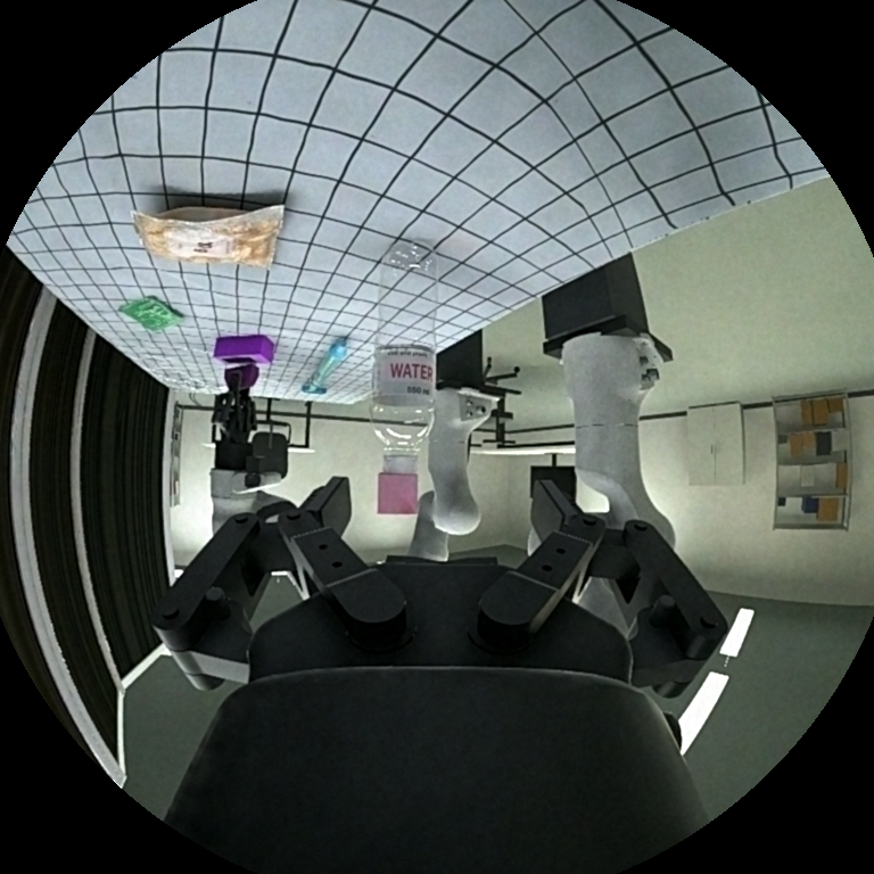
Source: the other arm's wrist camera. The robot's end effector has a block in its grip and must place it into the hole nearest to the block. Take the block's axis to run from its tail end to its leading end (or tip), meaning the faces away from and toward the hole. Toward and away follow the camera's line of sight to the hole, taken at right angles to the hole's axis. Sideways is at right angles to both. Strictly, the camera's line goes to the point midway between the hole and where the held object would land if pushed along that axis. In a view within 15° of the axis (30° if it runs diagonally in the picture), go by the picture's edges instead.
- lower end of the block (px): (241, 368)
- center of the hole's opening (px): (238, 360)
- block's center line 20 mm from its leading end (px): (241, 378)
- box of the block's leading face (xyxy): [224, 363, 259, 373]
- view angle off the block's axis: 72°
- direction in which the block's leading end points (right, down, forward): [-0.11, -0.99, 0.07]
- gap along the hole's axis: 14 mm
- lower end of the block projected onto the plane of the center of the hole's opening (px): (242, 360)
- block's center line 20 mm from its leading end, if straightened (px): (240, 378)

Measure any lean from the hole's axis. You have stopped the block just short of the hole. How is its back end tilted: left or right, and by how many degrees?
Right, 6°

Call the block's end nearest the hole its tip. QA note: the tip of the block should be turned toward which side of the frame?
Right

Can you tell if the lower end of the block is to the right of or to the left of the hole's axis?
right
